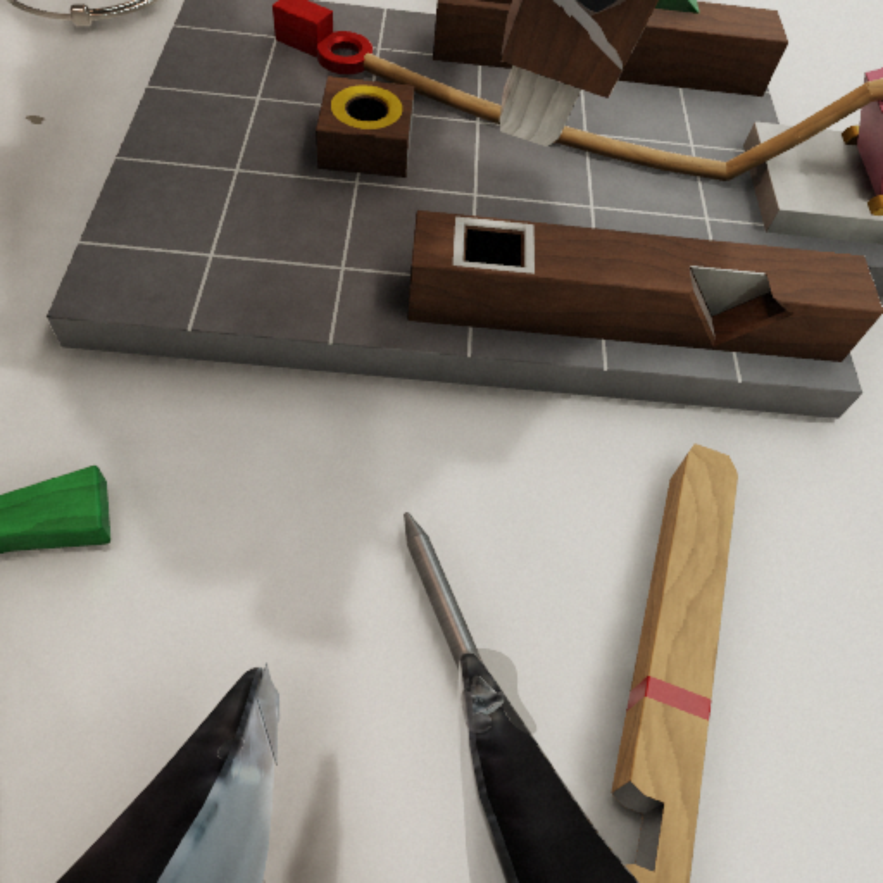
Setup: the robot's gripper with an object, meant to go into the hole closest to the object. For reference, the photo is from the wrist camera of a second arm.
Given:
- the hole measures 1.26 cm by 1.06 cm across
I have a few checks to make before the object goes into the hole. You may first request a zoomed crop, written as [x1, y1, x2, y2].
[300, 0, 640, 340]
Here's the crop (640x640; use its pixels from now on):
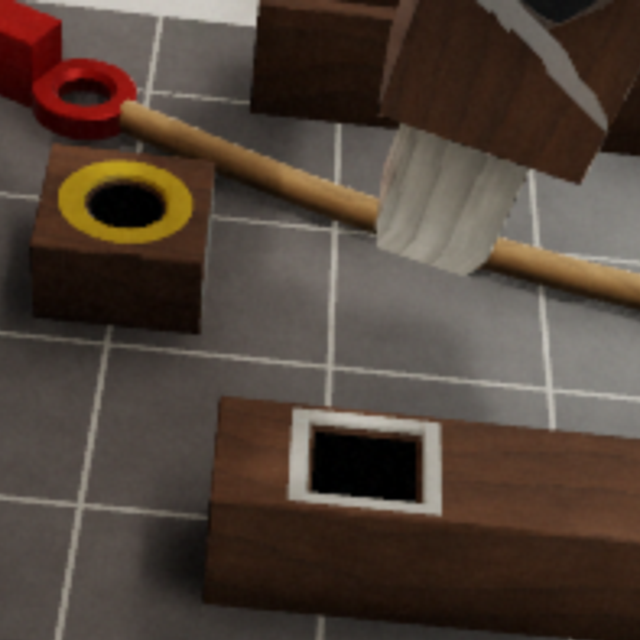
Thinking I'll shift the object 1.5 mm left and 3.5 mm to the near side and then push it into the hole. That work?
No. Tilt the object's tail end 11 degrees left, pivoting on its leading end. Roll it 5 degrees counterclockwise, as seen from its tail end. Then make that move, and push it straight in.
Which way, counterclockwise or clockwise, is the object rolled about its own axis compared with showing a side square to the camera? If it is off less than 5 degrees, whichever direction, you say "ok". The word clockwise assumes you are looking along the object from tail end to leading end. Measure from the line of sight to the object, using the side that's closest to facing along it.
Counterclockwise
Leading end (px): (423, 239)
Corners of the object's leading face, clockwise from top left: (379, 199), (472, 231), (468, 281), (371, 249)
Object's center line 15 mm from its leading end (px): (479, 108)
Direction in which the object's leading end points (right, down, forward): [-0.27, 0.50, 0.82]
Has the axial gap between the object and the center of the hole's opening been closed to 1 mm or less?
No
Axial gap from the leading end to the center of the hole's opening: 27.7 mm
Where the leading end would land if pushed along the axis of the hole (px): (382, 443)
